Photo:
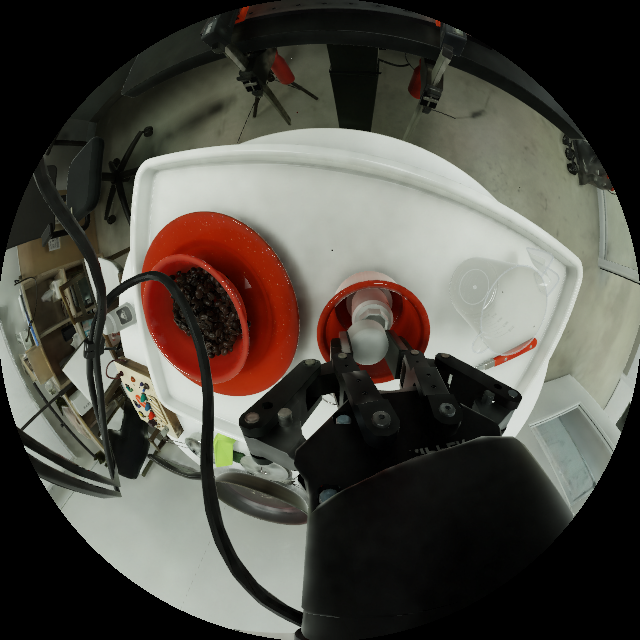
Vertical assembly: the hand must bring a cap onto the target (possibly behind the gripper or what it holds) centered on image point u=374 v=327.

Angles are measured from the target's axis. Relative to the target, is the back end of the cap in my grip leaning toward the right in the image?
Yes
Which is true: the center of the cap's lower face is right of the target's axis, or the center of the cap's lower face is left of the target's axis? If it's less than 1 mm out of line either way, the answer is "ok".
Left
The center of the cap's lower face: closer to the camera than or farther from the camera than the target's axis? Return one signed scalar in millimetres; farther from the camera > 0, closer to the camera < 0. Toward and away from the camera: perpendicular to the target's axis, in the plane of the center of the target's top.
1.7
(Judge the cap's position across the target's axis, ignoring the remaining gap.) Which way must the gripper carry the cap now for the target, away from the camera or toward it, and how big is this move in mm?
Toward the camera, 1.7 mm.
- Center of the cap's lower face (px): (365, 338)
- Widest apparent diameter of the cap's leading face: 42 px
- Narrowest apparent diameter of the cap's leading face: 36 px
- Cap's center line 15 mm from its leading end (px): (369, 348)
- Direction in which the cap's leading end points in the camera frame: [0.01, -0.37, 0.93]
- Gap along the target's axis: 14.1 mm
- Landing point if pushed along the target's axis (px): (364, 331)
